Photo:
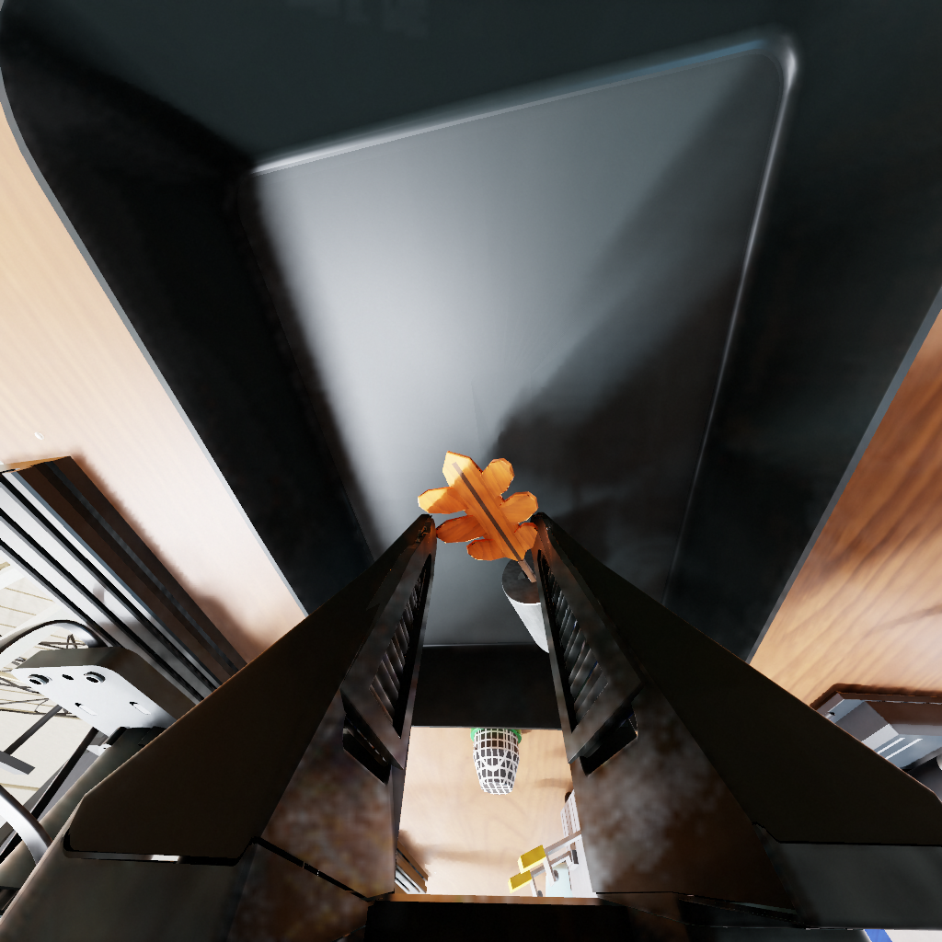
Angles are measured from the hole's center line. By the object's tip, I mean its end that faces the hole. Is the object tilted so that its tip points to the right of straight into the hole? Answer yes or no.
yes
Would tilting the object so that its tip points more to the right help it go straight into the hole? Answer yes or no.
no
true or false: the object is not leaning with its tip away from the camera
false
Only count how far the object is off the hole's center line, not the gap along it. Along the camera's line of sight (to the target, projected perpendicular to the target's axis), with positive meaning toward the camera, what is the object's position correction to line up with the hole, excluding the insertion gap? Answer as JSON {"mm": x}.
{"mm": -5}
